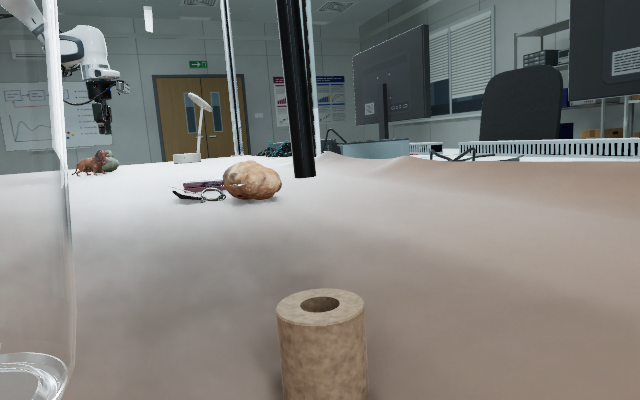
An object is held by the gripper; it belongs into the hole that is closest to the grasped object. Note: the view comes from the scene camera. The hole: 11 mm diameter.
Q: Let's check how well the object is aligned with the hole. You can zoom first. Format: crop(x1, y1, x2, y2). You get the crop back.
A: crop(120, 50, 410, 340)
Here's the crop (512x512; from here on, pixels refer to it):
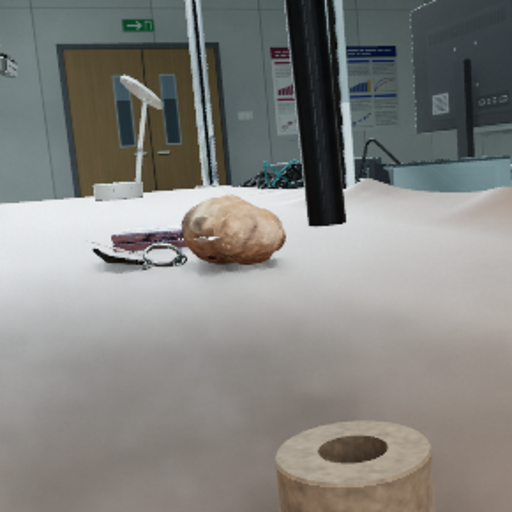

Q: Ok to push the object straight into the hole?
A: Yes. It's lined up and straight, so slide it straight in.

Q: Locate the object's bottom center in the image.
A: (327, 223)

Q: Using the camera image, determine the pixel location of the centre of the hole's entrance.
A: (353, 448)

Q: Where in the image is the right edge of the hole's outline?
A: (388, 446)

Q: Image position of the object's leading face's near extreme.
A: (327, 226)

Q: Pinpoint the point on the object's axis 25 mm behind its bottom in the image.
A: (309, 53)

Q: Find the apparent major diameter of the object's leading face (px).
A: 38 px

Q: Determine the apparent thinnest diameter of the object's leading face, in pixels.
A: 4 px

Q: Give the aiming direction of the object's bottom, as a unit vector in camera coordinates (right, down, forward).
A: [0.10, 0.98, 0.17]

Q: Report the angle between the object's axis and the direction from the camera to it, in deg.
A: 83°

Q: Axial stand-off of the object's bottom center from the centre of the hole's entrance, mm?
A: 35.5 mm

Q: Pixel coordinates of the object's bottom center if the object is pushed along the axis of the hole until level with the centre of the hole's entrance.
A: (343, 447)

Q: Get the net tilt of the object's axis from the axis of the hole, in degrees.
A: 2°
